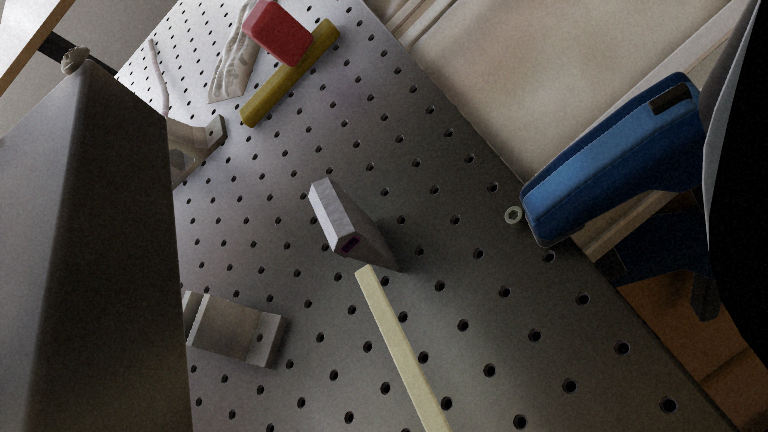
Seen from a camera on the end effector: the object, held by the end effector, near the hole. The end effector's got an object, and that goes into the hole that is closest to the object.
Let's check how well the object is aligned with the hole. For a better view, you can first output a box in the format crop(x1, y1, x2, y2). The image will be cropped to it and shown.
crop(310, 190, 450, 330)
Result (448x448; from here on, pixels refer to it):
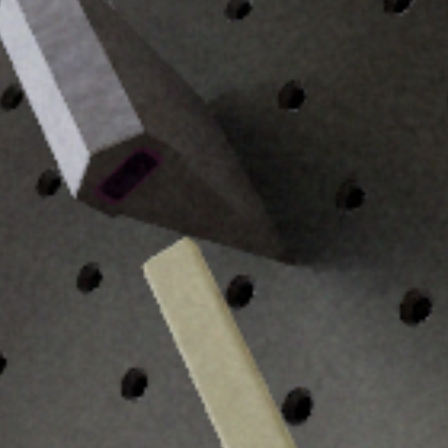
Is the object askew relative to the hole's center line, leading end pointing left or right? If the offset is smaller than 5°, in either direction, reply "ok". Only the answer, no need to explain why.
ok
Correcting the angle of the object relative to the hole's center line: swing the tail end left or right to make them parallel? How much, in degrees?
right, 1°
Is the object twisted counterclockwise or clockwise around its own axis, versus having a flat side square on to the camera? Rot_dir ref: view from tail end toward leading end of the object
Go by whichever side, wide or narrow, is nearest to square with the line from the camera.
counterclockwise
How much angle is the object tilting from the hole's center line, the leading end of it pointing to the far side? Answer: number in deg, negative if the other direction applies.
1
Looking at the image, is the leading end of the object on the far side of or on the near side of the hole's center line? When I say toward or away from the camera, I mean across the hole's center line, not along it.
near side
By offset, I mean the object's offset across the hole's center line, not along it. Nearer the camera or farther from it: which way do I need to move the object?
Farther from it.
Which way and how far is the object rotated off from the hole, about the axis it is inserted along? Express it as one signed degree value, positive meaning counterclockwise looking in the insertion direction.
-15°
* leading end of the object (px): (169, 254)
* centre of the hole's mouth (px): (128, 175)
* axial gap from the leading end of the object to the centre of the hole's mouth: 21 mm
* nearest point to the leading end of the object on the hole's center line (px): (178, 276)
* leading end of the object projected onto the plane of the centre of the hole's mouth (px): (119, 153)
